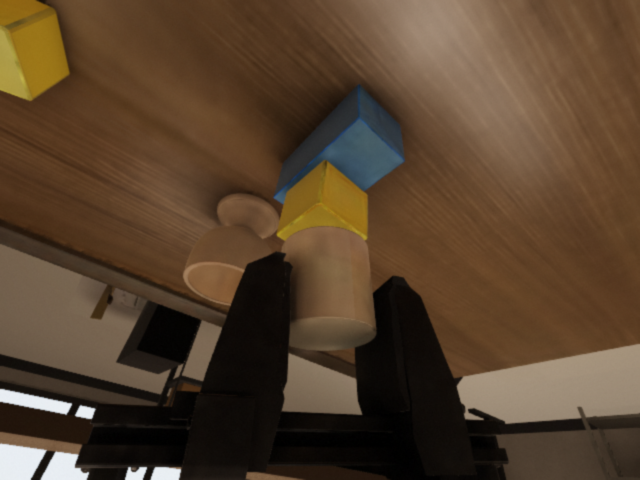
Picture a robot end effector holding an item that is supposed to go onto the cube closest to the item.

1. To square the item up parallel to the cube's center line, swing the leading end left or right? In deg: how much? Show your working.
Leading end at (324, 251)
20 mm back along its center line: (325, 305)
If it were straight, that would be at (319, 302)
The difference has a component of 6.5 px right
At about 3.22 px/mm, that's 6.5 / 3.22 = 2.0 mm
Its back end leans asin(2.0 / 20) = 6° that way, so its leading end points left
Answer: Right, 6°

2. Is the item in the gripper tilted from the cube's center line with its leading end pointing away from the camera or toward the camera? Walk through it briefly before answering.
If it were straight, the item would be seen about 52° from end-on
It's seen about 57° from end-on
Its back end leans 57 - 52 = 5° away from the camera, so its leading end points toward the camera
Answer: Toward

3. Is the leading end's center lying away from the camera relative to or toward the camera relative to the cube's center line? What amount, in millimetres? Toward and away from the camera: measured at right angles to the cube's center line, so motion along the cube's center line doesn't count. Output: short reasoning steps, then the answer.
Leading end at (324, 251), cube at (321, 237)
Gap along the axis ≈ 21.0 mm
Pushed straight on, it lands at (329, 209)
Its miss has a component of 28.4 px toward the camera
Scale that way ≈ 1.64 px/mm
Offset = 28.4 / 1.64 = 17.3 mm
Answer: Toward, 17.3 mm

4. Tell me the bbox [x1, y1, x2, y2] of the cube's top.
[274, 202, 369, 265]

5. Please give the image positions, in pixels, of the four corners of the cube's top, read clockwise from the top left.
(274, 235), (319, 202), (369, 239), (322, 265)

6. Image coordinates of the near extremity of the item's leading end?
(328, 225)

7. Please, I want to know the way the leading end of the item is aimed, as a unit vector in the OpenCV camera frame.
[0.00, -0.82, 0.58]
